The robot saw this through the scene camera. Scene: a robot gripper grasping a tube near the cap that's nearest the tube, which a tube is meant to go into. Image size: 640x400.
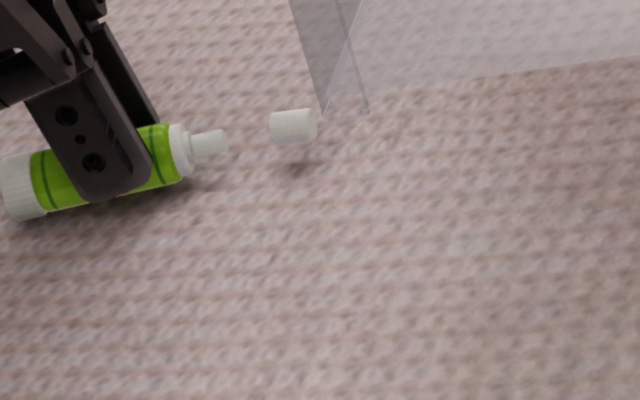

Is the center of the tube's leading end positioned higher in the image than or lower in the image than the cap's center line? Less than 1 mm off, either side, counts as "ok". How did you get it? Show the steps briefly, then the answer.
Leading end at (224, 139), cap at (274, 128)
Gap along the axis ≈ 14.4 mm
Pushed straight in, it lands at (272, 133)
Its miss has a component of 4.6 px toward the bottom of the picture
Scale that way ≈ 3.57 px/mm
Offset = 4.6 / 3.57 = 1.3 mm
=> lower

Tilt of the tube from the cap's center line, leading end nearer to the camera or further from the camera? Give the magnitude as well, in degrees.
further, 9°

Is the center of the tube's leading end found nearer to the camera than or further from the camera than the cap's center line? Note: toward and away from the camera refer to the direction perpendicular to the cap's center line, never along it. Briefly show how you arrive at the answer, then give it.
Leading end at (224, 139), cap at (274, 128)
Gap along the axis ≈ 14.4 mm
Pushed straight in, it lands at (272, 133)
Its miss has a component of 2.5 px nearer to the camera
Scale that way ≈ 1.12 px/mm
Offset = 2.5 / 1.12 = 2.2 mm
=> nearer

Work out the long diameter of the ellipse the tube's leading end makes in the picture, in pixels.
23 px

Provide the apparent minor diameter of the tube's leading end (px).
4 px

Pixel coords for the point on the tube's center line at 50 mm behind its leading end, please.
(56, 179)

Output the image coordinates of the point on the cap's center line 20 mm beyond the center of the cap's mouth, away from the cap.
(208, 137)

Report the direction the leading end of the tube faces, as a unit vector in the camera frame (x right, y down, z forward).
[0.96, -0.22, -0.15]
